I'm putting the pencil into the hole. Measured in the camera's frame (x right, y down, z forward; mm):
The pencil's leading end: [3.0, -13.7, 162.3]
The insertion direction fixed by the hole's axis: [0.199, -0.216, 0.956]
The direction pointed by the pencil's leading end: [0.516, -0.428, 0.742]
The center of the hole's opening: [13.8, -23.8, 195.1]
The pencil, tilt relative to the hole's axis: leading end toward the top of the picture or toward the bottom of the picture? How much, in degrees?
15° up

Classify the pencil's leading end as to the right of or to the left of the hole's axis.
left

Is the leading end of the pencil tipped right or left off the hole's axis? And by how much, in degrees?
20° right

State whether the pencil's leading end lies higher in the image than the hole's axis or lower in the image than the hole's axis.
lower
